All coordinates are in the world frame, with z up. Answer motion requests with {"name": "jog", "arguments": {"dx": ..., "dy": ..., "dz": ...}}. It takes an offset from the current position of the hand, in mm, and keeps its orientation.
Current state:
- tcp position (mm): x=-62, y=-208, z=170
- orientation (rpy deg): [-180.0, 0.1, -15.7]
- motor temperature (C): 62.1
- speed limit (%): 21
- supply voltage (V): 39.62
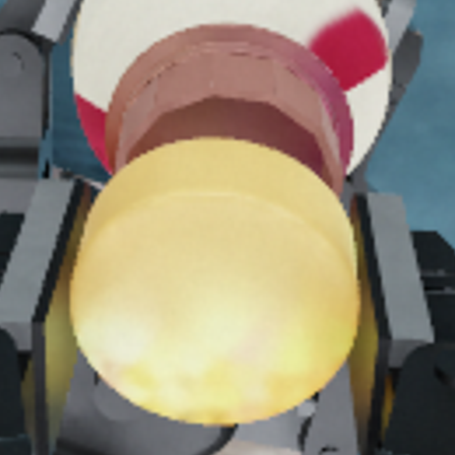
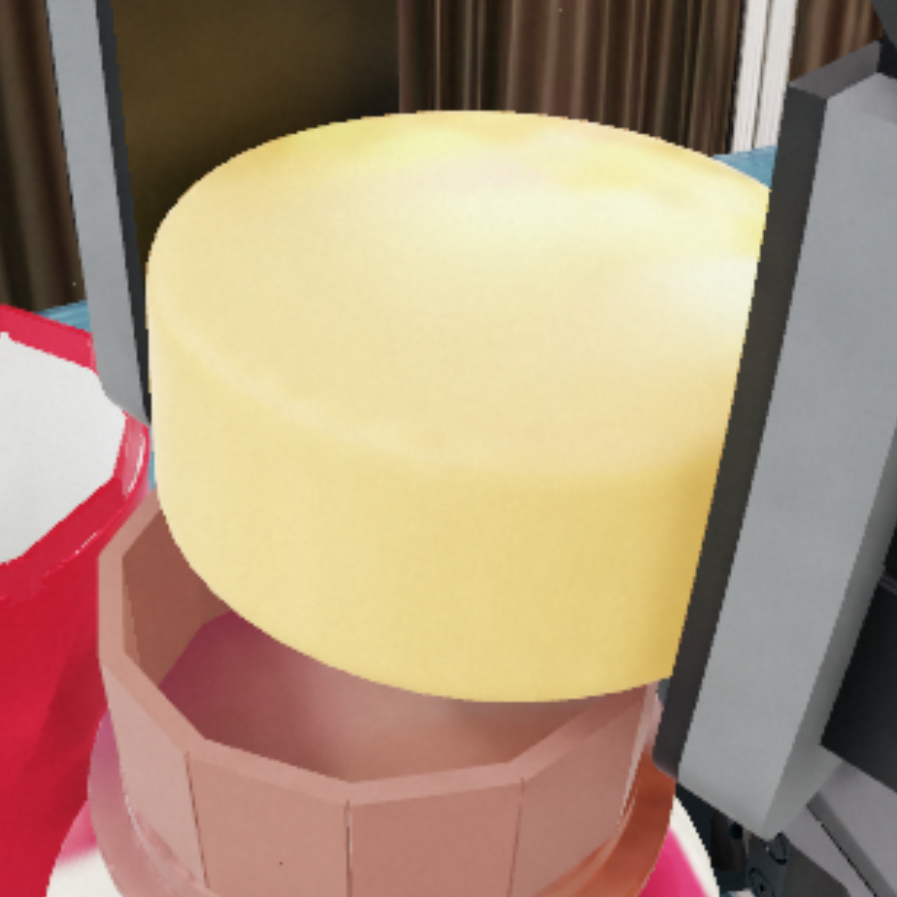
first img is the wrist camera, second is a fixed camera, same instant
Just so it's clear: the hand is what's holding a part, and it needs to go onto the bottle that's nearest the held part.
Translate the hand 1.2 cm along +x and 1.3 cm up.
{"name": "jog", "arguments": {"dx": 12, "dy": 0, "dz": 13}}
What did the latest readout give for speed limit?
21%
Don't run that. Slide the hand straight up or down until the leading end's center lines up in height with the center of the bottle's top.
{"name": "jog", "arguments": {"dx": 0, "dy": 0, "dz": -2}}
